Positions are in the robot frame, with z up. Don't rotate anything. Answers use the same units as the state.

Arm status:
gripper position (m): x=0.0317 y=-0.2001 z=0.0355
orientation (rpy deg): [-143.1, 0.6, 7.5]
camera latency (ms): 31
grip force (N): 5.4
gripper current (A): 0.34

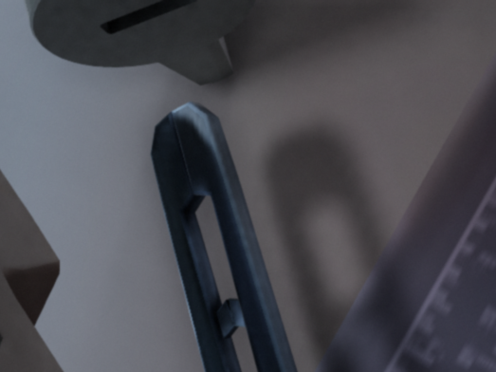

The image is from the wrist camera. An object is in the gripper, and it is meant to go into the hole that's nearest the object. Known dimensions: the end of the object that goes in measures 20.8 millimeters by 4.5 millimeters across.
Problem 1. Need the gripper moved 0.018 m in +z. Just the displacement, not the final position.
x=0.0000 y=0.0000 z=0.0180
